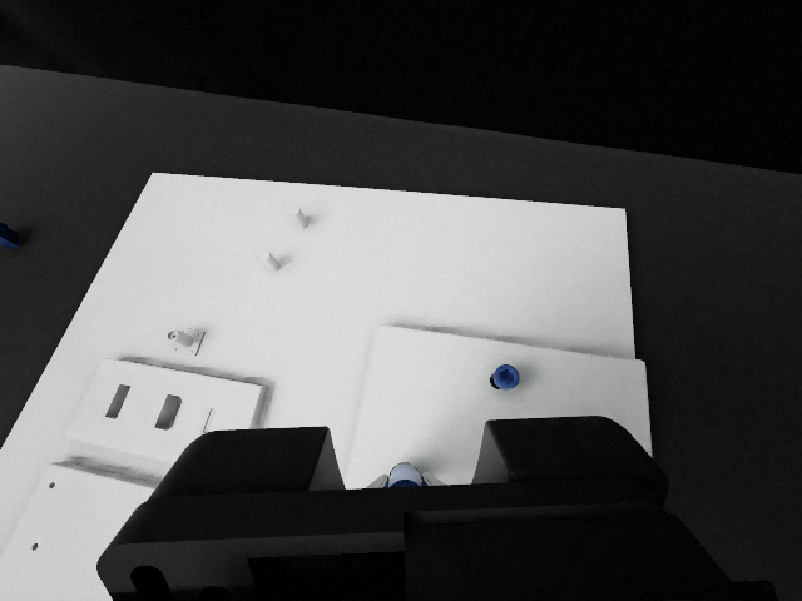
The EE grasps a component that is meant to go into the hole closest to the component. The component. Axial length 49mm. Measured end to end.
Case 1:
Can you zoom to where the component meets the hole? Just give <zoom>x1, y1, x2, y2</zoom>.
<zoom>340, 390, 470, 520</zoom>
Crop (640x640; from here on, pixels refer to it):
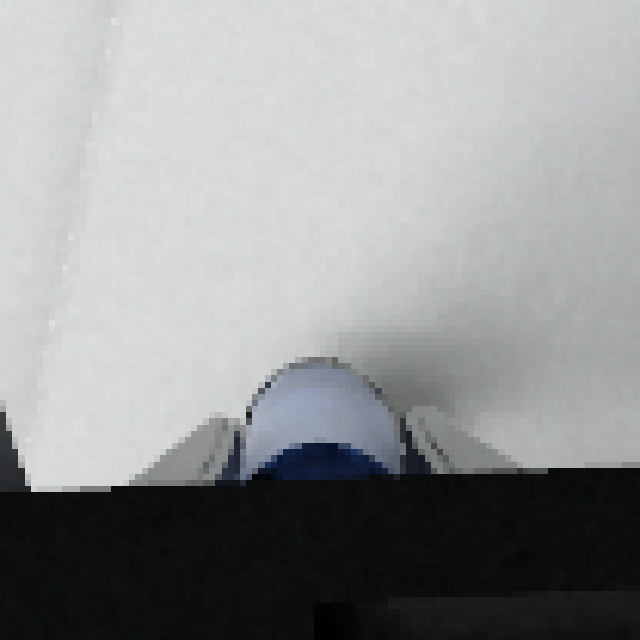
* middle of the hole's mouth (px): [318, 446]
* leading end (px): [322, 446]
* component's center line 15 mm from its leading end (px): [323, 473]
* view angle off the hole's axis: 8°
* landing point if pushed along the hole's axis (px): [323, 445]
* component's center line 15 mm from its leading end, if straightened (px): [308, 465]
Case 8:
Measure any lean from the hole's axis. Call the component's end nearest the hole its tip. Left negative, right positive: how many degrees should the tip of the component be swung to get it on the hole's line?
6°
